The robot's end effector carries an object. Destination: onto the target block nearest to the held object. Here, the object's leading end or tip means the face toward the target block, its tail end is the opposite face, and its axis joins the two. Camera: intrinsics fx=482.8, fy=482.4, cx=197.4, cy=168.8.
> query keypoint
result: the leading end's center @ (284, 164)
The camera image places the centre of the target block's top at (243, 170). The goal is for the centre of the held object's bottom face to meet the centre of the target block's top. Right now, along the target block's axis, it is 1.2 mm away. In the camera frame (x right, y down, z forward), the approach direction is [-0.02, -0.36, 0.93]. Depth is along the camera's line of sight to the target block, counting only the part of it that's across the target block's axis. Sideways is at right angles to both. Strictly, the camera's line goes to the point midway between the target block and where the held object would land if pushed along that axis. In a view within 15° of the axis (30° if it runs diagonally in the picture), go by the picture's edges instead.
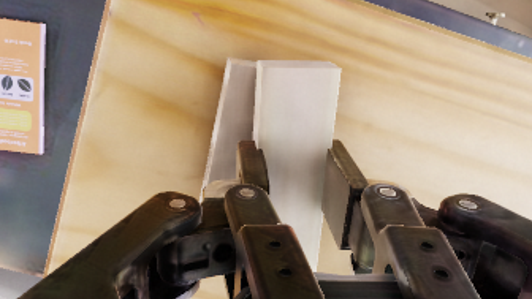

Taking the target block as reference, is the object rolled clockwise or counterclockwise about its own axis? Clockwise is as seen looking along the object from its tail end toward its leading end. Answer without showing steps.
counterclockwise

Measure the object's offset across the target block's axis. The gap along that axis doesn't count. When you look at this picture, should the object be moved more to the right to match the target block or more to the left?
left

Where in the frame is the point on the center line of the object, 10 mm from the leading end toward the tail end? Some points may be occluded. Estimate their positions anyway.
(289, 174)

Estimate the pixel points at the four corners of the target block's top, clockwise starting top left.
(231, 61), (302, 74), (254, 262), (192, 253)

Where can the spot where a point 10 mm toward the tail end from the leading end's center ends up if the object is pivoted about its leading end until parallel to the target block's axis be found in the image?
(290, 174)

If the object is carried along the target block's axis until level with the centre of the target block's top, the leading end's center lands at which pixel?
(283, 163)
